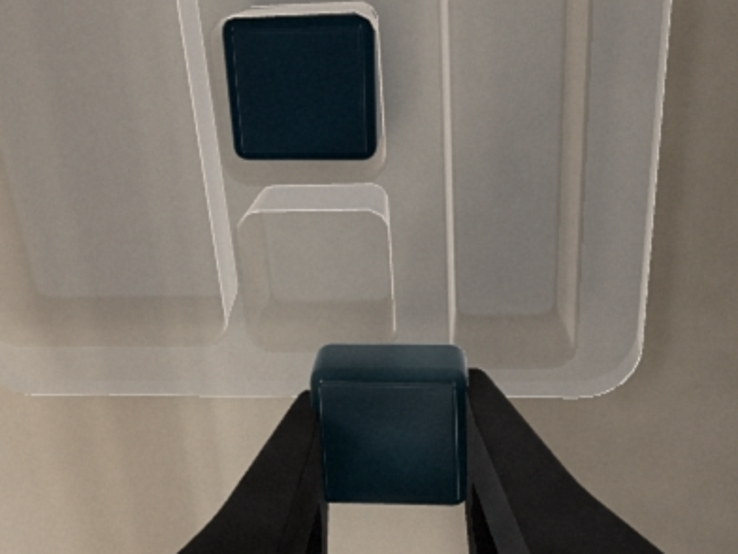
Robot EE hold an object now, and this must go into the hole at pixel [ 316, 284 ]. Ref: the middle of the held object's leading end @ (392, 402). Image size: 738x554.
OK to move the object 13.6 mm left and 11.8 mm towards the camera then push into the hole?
Not yet. Tilt the object's rear end 5.6° away from the camera, pivoting on its leading end. Then make that move, and slide it straight in.

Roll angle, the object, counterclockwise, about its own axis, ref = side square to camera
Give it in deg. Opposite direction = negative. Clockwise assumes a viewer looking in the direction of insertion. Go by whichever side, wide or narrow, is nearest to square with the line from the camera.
6.3

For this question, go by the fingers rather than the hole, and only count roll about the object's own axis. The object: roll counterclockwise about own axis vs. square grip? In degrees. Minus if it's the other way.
0.2
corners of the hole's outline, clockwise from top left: (231, 213), (388, 210), (396, 350), (250, 351)
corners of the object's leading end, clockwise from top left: (317, 338), (464, 338), (465, 464), (326, 462)
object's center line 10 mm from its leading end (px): (389, 446)
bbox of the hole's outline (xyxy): [231, 210, 396, 351]
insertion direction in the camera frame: [0.09, -0.39, 0.92]
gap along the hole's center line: 8.4 mm
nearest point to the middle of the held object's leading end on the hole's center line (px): (307, 315)
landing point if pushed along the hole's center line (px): (395, 366)
